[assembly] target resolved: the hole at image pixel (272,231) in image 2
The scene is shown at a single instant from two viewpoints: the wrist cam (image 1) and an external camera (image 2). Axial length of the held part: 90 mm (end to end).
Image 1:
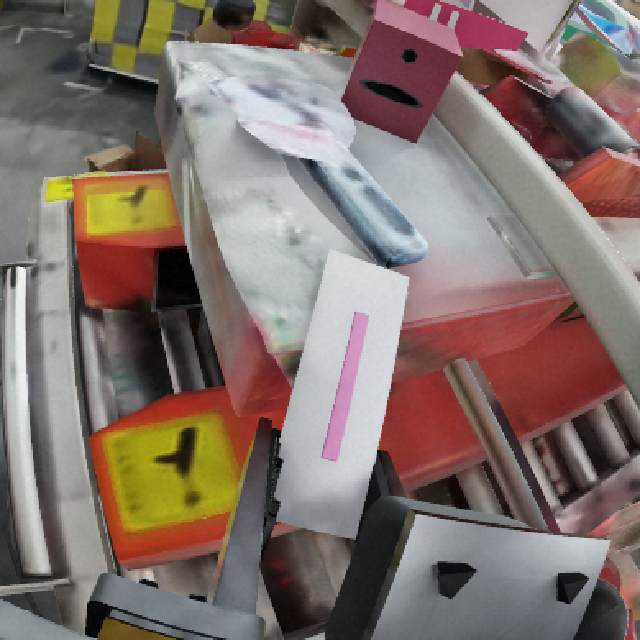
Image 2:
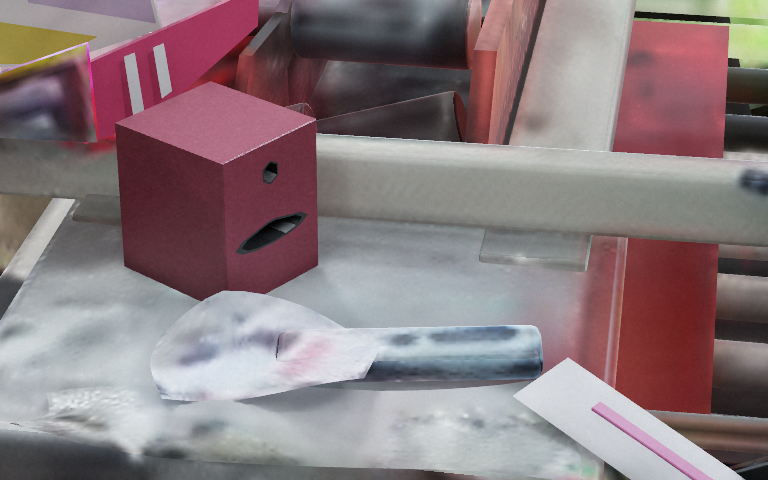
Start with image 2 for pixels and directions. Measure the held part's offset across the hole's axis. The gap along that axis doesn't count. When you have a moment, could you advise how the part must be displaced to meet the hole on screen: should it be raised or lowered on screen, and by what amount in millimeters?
Raised, 10.6 mm

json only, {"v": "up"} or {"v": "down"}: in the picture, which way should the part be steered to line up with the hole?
{"v": "up"}

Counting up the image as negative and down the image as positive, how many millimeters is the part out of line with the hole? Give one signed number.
+10.6 mm

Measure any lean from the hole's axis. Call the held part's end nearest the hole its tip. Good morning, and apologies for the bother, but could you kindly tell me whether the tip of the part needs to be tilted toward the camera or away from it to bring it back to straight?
Away

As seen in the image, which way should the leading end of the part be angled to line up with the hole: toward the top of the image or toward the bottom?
bottom

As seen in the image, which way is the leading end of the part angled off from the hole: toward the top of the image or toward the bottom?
top

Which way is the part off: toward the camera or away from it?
Away from the camera, 10.2 mm.

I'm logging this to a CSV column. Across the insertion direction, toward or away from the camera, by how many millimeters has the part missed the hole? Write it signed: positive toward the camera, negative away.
-10.2
